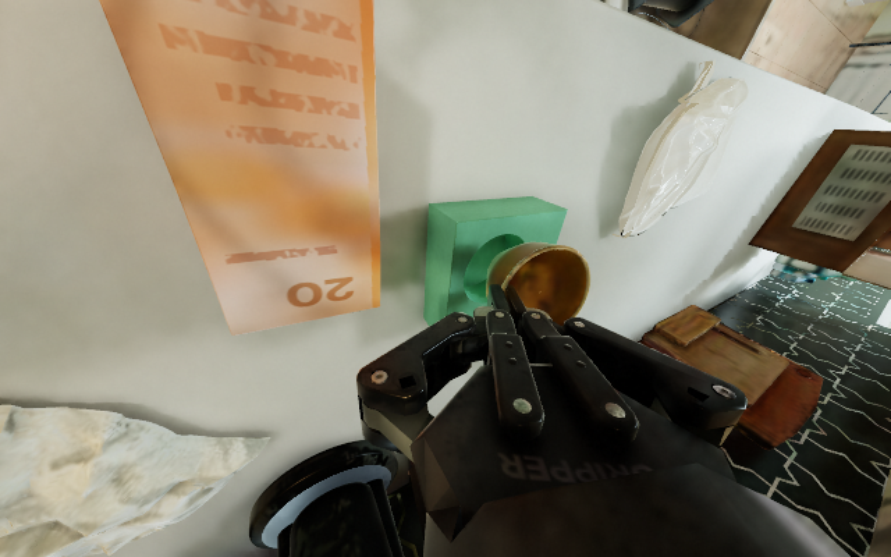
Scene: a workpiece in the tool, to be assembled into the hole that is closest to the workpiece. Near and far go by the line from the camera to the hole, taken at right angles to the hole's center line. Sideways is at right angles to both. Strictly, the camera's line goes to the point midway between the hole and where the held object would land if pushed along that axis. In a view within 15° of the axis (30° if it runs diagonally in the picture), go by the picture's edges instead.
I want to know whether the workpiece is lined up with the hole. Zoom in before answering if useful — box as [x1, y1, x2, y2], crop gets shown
[420, 190, 570, 340]
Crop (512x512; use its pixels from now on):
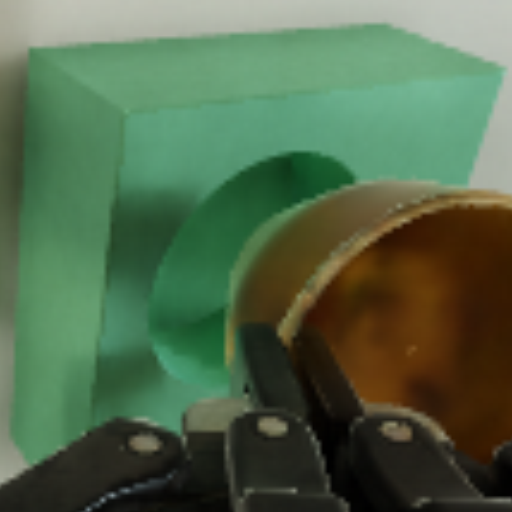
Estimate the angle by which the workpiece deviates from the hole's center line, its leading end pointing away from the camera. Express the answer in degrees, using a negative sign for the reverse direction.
+13
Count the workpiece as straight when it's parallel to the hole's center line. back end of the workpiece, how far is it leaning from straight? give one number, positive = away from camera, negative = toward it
-13°
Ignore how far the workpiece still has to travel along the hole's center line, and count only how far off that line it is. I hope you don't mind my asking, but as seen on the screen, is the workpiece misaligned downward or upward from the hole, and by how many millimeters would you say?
Upward, 5 mm
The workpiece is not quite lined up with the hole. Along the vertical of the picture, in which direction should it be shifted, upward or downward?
Downward
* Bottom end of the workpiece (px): (295, 275)
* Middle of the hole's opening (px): (262, 276)
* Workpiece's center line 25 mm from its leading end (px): (355, 316)
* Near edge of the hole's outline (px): (185, 220)
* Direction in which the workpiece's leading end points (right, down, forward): [-0.32, -0.39, 0.86]
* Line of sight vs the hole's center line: 51 degrees
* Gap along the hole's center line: 7 mm
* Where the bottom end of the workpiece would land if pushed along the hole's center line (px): (277, 262)
